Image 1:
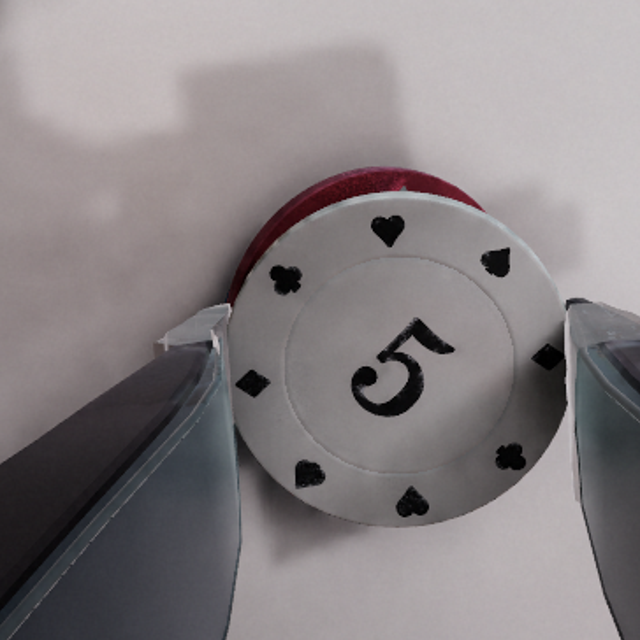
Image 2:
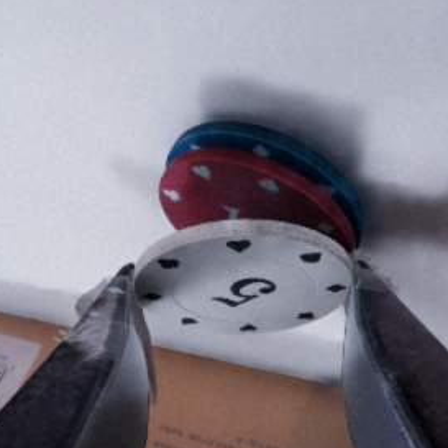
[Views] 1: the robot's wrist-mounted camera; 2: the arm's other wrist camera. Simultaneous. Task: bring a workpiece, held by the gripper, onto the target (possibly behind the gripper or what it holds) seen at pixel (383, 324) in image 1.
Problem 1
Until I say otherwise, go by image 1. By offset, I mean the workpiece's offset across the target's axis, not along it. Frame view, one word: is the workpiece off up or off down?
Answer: down

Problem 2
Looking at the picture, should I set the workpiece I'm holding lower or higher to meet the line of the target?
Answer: higher

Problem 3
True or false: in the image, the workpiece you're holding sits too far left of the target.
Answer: True

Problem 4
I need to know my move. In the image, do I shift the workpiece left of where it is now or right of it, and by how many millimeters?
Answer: Right of it, 2.4 mm

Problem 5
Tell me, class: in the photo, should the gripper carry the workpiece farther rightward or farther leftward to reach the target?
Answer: It should carry it farther rightward.

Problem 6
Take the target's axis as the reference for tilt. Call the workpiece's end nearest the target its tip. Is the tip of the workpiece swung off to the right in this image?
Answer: Yes.

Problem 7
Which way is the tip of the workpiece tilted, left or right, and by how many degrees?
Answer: Right, 24 degrees
